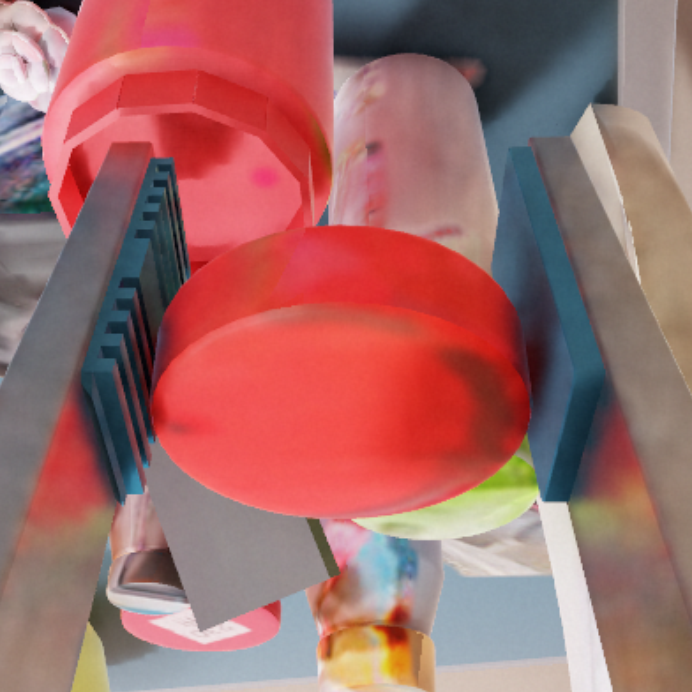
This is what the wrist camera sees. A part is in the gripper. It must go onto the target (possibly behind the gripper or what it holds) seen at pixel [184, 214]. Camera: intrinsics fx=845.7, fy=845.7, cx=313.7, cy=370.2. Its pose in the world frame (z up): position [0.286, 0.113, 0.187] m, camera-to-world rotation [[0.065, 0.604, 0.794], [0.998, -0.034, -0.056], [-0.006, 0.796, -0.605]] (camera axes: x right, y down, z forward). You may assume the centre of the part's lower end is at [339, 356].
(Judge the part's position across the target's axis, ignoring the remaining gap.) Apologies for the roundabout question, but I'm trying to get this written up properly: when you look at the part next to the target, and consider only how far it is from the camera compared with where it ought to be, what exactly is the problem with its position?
It's too close to the camera

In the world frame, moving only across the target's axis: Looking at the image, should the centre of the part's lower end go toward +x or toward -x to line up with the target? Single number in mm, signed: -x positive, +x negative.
-1.8

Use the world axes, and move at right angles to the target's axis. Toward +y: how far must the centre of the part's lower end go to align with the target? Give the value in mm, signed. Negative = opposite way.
-24.2

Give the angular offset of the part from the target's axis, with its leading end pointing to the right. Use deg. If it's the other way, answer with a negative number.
1

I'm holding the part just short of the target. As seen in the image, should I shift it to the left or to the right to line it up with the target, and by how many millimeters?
To the left, 23.6 mm

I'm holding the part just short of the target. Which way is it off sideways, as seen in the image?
Right.

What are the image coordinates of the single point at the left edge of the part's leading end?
[158, 342]

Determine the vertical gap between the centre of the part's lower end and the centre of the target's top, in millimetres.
31.0

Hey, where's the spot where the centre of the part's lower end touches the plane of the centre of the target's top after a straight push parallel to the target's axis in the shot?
[337, 198]

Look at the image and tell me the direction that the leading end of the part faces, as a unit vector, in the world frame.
[0.02, 0.01, -1.00]

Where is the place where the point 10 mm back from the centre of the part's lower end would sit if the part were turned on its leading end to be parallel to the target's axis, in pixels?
[340, 419]
